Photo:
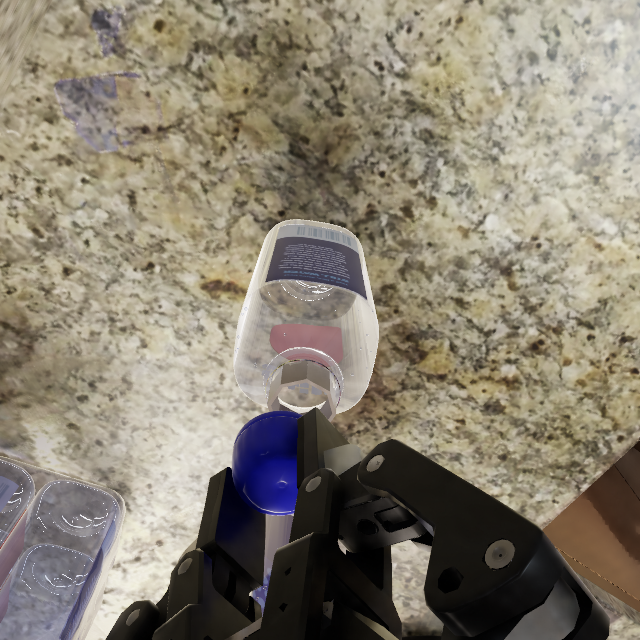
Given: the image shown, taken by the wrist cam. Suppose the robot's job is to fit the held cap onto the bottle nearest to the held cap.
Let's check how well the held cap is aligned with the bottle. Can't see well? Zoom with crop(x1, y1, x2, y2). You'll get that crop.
crop(210, 350, 370, 510)
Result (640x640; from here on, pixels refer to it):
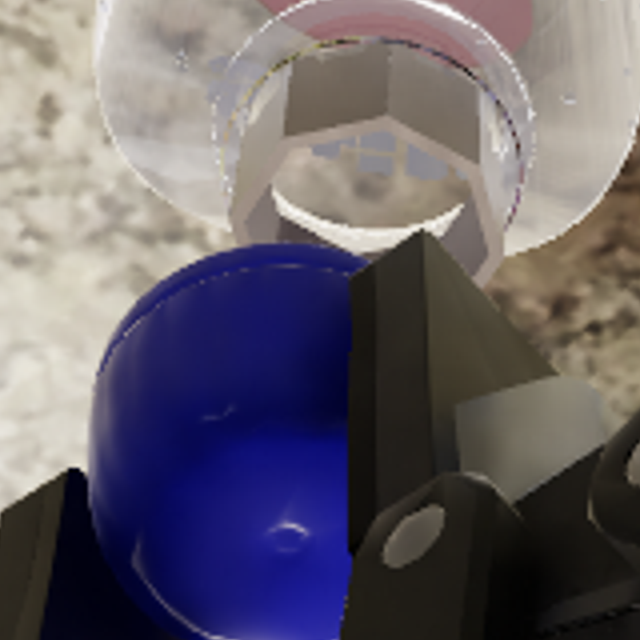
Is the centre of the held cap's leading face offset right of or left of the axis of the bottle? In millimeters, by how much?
7.1 mm left
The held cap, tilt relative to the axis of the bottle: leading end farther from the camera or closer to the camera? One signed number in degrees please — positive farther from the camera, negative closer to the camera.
-3.9
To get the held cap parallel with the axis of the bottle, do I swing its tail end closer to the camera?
Yes
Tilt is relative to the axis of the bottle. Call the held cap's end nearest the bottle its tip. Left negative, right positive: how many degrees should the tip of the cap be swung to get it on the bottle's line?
6.1°
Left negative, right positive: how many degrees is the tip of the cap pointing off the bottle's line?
-6.1°
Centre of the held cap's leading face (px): (276, 382)
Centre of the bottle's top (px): (367, 238)
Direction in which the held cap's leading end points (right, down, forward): [-0.10, -0.45, 0.89]
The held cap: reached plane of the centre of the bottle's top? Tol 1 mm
No
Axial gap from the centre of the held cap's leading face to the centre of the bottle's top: 25.1 mm
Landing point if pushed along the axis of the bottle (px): (293, 233)
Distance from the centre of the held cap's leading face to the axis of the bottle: 7.1 mm
